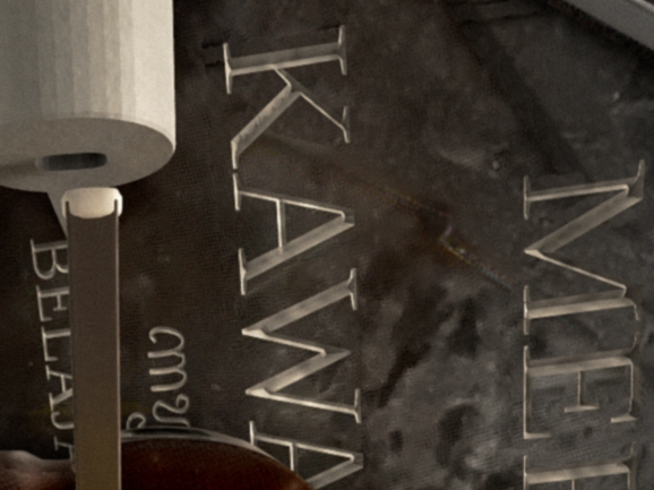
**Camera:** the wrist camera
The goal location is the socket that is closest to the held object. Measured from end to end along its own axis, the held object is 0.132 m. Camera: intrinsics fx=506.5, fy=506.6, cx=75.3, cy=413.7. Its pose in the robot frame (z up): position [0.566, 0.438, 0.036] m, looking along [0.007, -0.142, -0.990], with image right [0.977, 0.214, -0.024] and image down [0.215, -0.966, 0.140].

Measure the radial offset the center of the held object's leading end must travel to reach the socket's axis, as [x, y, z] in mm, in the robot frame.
[-2.8, -0.8, -1.7]
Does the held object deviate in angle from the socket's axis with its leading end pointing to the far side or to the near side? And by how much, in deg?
6° to the near side
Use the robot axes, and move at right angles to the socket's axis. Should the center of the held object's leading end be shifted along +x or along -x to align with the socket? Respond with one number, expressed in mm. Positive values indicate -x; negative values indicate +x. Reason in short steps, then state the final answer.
Move right ≈ -3.0 mm, along [0.96, 0.26, 0.00]
Move to the far side ≈ 1.7 mm, along [0.00, 0.00, -1.00]
x: -3.0 × 0.96 + 1.7 × 0.0 = -2.9 mm
Final answer: 2.9
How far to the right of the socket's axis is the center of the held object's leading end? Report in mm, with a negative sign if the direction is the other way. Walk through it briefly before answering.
Leading end at (91, 189), socket at (71, 162)
Gap along the axis ≈ 4.7 mm
Pushed straight in, it lands at (89, 157)
Its miss has a component of 18.9 px right
Scale that way ≈ 6.39 px/mm
Offset = 18.9 / 6.39 = 3.0 mm
Final answer: 3.0
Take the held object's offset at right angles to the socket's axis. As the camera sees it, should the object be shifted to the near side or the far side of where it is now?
the far side
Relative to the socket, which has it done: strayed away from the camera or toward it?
toward
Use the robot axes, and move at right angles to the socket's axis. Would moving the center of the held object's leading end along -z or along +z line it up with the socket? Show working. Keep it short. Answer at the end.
Move right ≈ -3.0 mm, along [0.96, 0.26, 0.00]
Move to the far side ≈ 1.7 mm, along [0.00, 0.00, -1.00]
z: -3.0 × 0.0 + 1.7 × -1.0 = -1.7 mm
Final answer: -z
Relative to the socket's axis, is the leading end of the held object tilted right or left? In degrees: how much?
1° right
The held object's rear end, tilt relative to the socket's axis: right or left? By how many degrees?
1° left
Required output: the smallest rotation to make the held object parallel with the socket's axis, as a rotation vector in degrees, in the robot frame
[-6, -2, 1]
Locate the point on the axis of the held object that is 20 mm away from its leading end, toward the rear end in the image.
(94, 319)
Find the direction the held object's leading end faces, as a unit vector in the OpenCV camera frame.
[-0.03, -0.97, -0.24]
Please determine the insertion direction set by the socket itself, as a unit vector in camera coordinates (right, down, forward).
[-0.05, -0.99, -0.14]
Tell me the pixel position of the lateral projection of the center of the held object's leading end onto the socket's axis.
(72, 193)
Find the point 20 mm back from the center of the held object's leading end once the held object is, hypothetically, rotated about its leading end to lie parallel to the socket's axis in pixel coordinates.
(97, 319)
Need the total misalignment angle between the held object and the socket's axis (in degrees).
6
